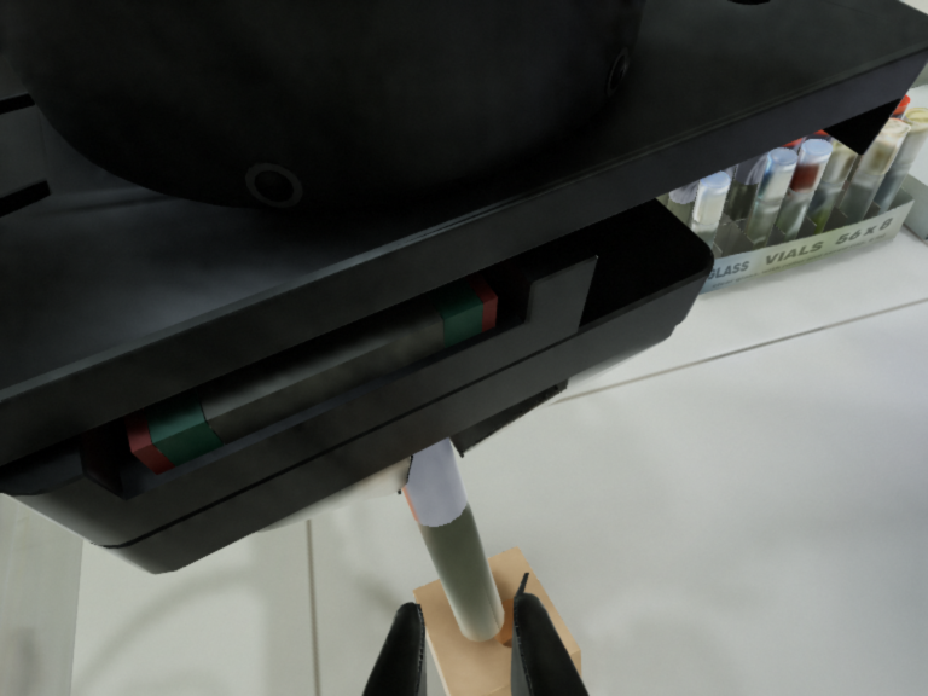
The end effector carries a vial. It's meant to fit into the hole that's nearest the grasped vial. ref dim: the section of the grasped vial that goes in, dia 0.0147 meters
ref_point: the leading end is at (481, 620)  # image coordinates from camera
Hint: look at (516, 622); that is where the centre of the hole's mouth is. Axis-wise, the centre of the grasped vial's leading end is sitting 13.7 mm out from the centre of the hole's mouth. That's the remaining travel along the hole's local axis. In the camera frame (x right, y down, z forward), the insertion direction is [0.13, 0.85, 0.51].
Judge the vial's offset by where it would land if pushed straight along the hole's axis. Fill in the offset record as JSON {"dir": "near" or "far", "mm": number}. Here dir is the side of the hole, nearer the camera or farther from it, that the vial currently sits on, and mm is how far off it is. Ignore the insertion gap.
{"dir": "near", "mm": 6.3}

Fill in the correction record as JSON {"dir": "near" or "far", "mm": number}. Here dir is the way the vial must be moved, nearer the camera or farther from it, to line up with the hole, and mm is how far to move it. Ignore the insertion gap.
{"dir": "far", "mm": 6.3}

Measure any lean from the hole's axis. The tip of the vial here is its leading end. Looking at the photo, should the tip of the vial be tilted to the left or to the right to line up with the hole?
To the left.

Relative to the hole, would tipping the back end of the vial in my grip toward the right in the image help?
Yes

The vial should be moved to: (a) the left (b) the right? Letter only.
b

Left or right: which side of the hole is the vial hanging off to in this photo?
left

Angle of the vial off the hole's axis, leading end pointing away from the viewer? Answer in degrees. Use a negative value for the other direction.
1.8

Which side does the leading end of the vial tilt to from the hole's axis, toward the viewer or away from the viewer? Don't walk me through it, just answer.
Away

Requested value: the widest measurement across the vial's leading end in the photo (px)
48

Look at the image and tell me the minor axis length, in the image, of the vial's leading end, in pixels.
43

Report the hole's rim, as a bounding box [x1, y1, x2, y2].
[489, 597, 544, 648]

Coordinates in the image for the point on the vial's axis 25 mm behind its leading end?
(464, 571)

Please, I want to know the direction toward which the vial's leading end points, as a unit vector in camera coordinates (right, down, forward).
[0.22, 0.81, 0.54]

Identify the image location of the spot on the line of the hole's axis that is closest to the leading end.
(513, 596)

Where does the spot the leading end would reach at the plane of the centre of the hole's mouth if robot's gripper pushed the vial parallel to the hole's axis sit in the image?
(486, 646)

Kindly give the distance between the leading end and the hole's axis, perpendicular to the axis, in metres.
0.0126
